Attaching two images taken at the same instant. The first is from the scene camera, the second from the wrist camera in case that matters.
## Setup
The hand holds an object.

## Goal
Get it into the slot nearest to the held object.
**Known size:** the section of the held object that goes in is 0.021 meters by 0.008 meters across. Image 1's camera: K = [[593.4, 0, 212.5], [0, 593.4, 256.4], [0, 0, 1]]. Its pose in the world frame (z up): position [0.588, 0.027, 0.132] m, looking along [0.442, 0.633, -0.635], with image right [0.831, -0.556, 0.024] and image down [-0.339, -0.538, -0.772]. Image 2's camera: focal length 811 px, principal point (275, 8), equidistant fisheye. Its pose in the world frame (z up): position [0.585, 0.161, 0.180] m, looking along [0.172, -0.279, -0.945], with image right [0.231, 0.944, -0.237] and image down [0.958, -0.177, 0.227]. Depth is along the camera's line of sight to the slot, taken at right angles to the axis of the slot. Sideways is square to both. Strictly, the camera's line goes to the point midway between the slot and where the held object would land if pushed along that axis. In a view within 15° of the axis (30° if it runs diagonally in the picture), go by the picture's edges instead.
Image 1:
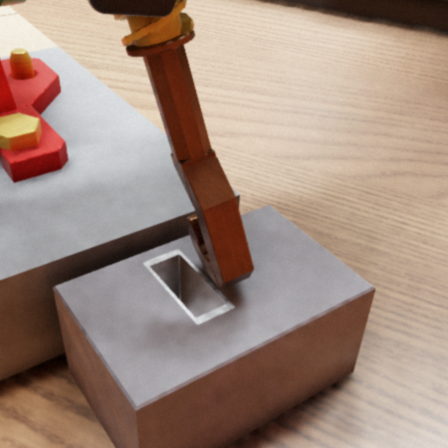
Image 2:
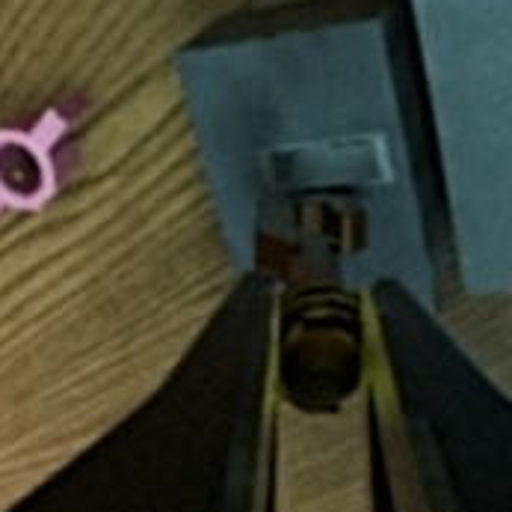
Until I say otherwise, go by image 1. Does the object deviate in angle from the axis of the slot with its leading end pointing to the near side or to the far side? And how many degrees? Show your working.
If it were straight, the object would be seen about 49° from end-on
It's seen about 57° from end-on
Its back end leans 57 - 49 = 8° to the far side, so its leading end points to the near side
Final answer: Near side, 8°
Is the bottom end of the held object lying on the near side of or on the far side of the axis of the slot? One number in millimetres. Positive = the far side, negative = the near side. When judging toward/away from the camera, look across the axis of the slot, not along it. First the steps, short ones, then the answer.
Image 1: leading end at (227, 273), slot at (187, 284)
Image 2: leading end at (311, 213), slot at (324, 165)
Let g be the gap along the axis, d the offset away from image 1's camera, and s the offset to the right in image 1
s ≈ 9.8 mm
In image 1 it looks 2.5 mm out along the axis: 0.74 g + 0.67 d - 0.03 s = 2.5
In image 2 it looks 1.4 mm across the axis (right is positive): 1.0 d = 1.4
Solving: g = 2.5 mm, d = 1.4 mm
Final answer: 1.4
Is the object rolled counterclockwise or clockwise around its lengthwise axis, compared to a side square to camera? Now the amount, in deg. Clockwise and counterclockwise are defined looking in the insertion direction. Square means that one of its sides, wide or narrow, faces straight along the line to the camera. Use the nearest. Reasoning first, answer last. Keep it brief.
Across its leading end, its midline runs from (212, 279) to (241, 267)
Square to the camera, that would run from (211, 278) to (242, 269)
So it's rolled about 14° counterclockwise
Final answer: Counterclockwise, 14°
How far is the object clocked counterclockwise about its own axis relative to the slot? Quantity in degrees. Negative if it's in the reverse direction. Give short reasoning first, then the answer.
Across its leading end, its midline runs from (212, 279) to (241, 267)
Matched to the slot, that would run from (213, 281) to (239, 265)
So it's rolled about 11° clockwise
Final answer: -11
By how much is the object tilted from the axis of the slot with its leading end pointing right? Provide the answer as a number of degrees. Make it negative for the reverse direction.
15
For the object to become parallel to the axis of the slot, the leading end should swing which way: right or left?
Left
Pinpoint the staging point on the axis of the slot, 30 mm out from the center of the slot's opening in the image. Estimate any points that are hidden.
(186, 180)
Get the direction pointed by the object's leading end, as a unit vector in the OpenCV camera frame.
[0.24, 0.82, 0.52]
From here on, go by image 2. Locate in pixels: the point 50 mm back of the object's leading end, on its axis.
(317, 306)
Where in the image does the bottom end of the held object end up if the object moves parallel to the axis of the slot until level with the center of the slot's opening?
(313, 207)
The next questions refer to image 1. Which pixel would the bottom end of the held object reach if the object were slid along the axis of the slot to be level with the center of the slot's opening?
(226, 281)
